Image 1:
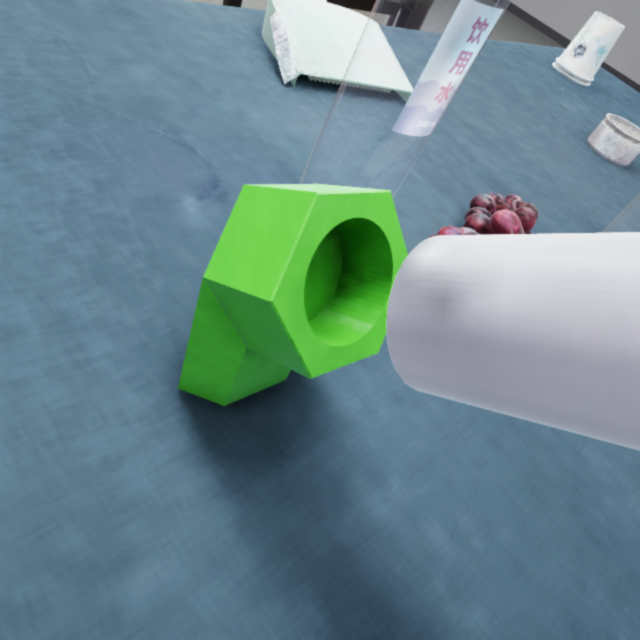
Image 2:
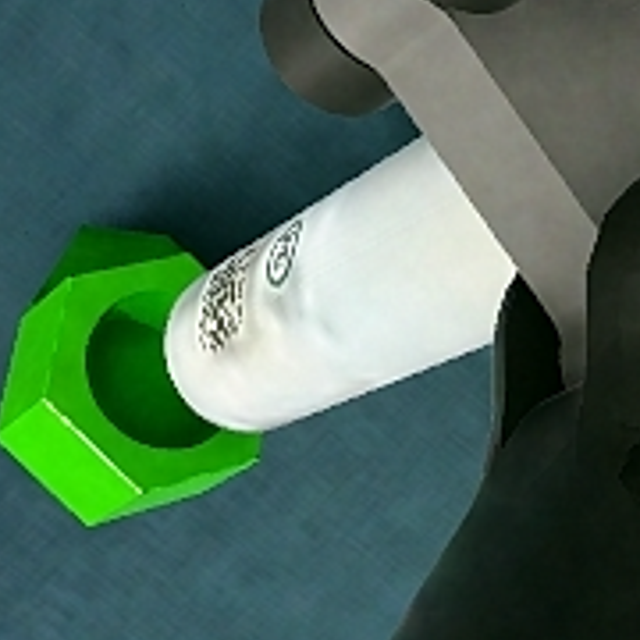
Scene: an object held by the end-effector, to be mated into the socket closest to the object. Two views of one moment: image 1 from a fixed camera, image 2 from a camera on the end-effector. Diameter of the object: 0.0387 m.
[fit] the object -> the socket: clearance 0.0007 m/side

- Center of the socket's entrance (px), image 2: (165, 368)
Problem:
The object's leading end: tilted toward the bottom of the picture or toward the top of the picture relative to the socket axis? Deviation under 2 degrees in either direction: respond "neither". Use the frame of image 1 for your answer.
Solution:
Down
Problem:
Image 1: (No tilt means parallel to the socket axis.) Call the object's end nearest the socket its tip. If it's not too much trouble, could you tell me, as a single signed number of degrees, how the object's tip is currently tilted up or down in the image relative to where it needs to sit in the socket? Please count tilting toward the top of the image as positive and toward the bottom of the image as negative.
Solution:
-8°
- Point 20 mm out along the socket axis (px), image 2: (200, 344)
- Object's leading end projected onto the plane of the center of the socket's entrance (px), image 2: (185, 389)
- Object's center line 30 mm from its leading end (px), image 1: (559, 330)
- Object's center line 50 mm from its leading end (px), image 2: (332, 304)
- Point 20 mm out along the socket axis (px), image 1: (405, 298)
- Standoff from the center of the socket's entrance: 34 mm
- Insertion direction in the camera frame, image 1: [-0.69, -0.25, 0.68]
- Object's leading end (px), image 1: (434, 314)
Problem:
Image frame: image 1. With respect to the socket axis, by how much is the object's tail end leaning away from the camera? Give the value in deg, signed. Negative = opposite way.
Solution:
-4
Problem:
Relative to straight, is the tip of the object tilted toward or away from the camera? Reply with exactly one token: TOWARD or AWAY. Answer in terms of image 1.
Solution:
AWAY
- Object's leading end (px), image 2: (246, 348)
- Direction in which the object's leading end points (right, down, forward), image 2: [-0.51, 0.24, 0.83]
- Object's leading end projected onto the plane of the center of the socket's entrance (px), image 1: (336, 286)
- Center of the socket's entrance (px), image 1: (352, 283)
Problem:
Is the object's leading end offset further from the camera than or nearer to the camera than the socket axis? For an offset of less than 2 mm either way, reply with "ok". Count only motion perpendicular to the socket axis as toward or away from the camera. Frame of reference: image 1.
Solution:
Nearer
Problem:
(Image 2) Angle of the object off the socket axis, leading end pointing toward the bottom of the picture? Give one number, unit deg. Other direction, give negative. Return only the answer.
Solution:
-8
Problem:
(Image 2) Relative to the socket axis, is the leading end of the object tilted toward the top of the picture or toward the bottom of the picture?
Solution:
Up
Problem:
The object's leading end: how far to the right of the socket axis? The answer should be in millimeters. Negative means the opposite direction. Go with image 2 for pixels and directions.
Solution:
6
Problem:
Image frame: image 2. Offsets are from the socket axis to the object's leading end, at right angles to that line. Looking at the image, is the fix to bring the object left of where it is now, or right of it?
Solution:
The fix is to bring it left.
